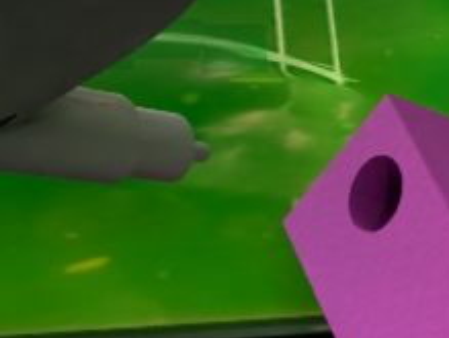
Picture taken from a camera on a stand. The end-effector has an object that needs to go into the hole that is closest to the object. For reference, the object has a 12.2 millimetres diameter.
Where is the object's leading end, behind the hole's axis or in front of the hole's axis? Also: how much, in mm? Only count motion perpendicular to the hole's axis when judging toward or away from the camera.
2.9 mm in front
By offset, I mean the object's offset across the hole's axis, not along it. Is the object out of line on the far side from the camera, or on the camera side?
On the camera side, 2.9 mm.
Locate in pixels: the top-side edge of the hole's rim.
[386, 155]
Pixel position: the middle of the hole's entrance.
[375, 193]
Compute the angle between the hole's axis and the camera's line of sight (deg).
52
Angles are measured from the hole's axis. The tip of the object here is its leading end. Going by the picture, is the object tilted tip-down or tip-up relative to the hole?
tip-up
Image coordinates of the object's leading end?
[208, 153]
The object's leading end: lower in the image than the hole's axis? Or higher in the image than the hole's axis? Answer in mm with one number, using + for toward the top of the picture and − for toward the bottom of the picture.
-1.6
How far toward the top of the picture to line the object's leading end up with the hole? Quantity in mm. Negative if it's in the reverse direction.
1.6
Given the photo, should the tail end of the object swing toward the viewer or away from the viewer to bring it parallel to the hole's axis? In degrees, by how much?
7° away
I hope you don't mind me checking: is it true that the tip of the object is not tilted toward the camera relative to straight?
Yes
